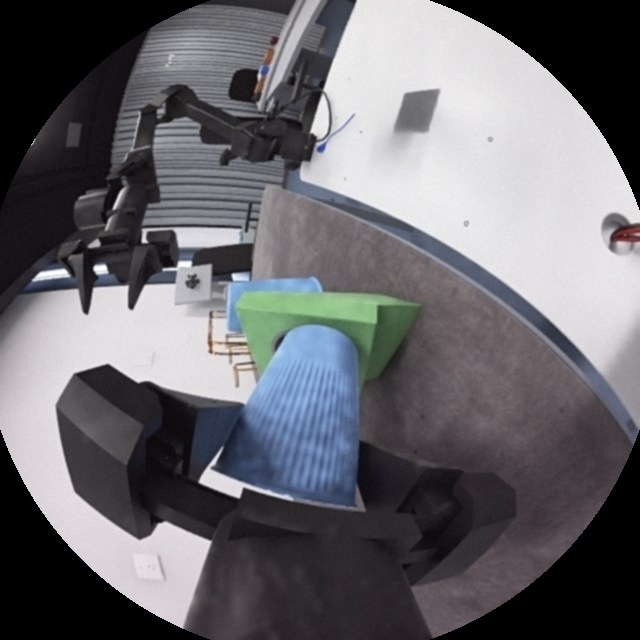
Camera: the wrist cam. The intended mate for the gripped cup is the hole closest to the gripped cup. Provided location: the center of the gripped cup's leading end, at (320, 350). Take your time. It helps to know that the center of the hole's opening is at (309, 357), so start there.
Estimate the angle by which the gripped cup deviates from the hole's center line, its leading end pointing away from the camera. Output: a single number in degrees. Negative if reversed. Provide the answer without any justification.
0
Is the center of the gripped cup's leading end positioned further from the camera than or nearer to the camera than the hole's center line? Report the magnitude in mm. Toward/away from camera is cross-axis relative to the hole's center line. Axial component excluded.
Nearer, 22.4 mm
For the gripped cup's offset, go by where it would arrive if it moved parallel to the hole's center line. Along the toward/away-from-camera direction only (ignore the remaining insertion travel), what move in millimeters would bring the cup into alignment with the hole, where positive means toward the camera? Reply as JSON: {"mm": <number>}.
{"mm": -22.4}
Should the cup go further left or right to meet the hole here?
left
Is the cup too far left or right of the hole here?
right
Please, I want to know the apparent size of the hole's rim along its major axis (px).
73 px
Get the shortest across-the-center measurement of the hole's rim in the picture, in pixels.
42 px
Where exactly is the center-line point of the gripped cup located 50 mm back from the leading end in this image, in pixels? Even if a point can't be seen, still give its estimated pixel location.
(304, 409)
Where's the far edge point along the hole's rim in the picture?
(305, 375)
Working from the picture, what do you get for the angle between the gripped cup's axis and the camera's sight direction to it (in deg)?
53°
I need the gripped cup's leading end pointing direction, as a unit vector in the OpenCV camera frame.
[0.20, -0.69, 0.70]
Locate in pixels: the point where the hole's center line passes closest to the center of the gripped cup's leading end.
(307, 363)
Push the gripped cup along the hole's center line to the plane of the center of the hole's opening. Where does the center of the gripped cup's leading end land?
(322, 343)
